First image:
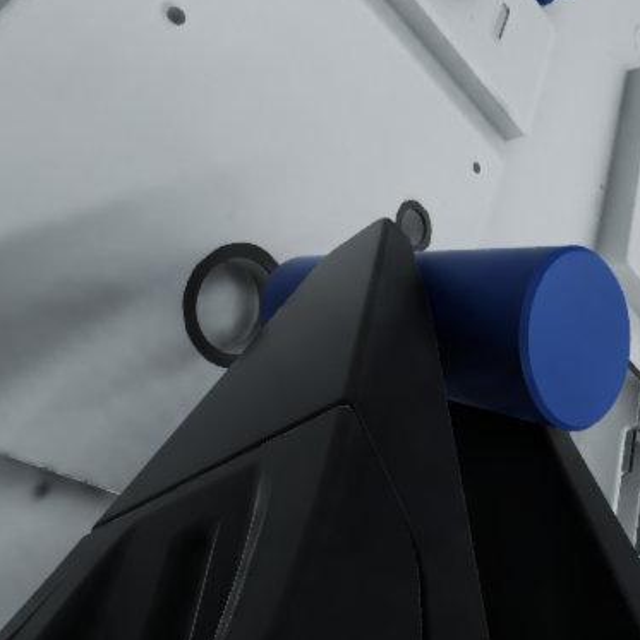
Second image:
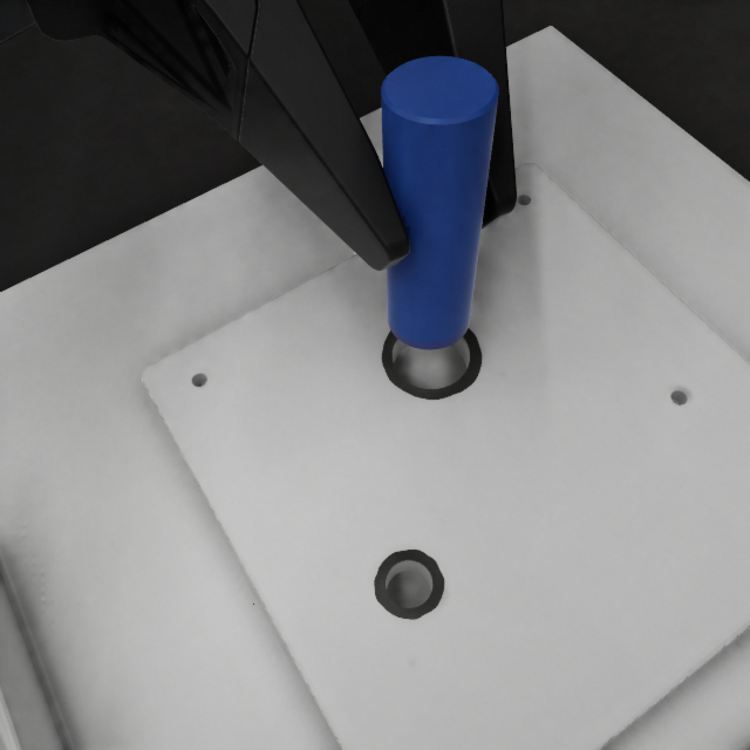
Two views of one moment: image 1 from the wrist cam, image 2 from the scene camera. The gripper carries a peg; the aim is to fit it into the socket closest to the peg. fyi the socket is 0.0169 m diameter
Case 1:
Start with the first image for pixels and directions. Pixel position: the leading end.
(304, 306)
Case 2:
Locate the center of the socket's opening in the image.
(241, 305)
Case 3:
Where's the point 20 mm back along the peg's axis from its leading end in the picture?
(380, 314)
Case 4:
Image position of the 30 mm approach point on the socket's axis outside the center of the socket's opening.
(350, 303)
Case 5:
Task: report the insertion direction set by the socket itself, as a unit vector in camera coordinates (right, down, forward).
[-0.67, 0.13, 0.73]
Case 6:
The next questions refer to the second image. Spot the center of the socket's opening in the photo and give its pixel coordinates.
(430, 354)
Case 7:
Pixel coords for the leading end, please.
(428, 318)
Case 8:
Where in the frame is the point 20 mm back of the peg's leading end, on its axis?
(432, 244)
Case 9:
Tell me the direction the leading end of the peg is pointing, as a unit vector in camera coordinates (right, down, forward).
[0.03, 0.58, 0.82]
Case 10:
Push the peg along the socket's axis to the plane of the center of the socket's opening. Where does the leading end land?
(425, 360)
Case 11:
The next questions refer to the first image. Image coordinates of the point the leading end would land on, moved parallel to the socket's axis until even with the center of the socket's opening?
(250, 306)
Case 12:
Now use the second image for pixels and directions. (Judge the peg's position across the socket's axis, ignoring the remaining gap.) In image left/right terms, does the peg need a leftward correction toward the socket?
No
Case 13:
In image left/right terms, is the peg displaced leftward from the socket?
Yes
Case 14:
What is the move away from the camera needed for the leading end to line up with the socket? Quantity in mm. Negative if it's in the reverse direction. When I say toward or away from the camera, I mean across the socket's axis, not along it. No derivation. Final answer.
+1.5
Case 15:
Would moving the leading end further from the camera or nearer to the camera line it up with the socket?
Further
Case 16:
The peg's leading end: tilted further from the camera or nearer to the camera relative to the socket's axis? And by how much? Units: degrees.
7° nearer
